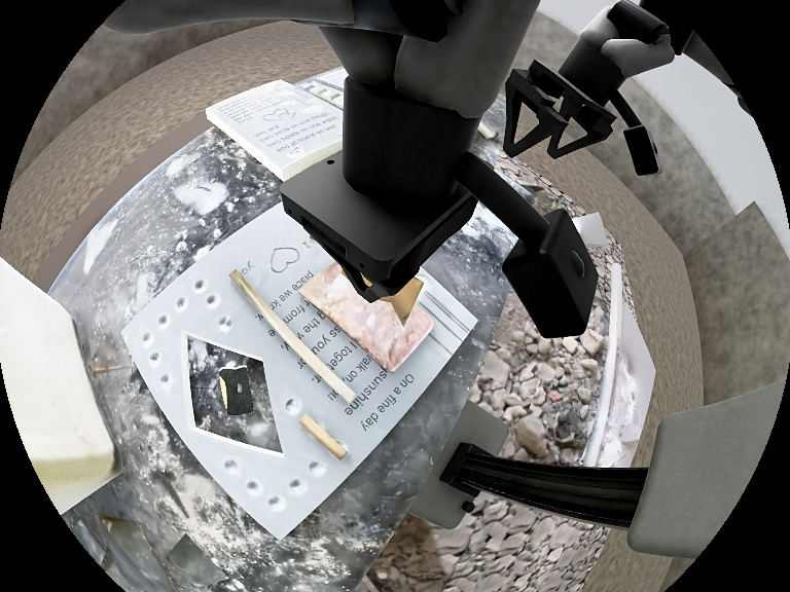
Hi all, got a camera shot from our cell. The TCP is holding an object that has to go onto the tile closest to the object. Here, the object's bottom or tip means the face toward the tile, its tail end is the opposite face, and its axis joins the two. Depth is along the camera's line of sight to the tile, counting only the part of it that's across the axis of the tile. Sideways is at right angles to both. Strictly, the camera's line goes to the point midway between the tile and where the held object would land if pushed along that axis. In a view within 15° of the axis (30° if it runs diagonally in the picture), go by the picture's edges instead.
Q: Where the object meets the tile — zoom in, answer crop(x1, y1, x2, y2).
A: crop(230, 210, 470, 450)
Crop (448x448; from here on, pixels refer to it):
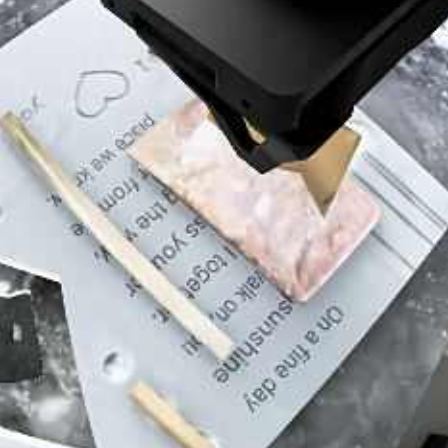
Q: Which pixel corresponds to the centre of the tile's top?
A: (257, 180)
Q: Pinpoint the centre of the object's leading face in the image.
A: (290, 130)
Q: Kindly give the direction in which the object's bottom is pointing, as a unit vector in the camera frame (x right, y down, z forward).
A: [-0.16, 0.48, 0.86]
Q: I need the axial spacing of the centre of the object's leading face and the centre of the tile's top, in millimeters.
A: 39 mm
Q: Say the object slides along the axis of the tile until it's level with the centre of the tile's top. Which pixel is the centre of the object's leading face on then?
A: (272, 166)
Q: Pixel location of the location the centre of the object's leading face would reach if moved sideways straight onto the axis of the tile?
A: (273, 145)
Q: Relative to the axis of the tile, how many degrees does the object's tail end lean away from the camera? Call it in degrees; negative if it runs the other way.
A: 3
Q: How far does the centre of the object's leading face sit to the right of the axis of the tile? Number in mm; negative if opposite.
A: 4
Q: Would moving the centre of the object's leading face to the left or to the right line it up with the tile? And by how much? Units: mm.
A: left, 4 mm
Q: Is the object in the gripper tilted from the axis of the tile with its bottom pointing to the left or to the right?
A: right
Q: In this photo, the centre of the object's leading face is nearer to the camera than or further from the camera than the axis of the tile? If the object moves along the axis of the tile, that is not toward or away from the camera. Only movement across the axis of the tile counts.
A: further
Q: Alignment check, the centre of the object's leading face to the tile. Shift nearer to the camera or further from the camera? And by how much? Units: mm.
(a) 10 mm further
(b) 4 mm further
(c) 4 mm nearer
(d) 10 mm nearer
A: d
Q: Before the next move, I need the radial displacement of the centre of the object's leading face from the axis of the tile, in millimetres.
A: 10 mm
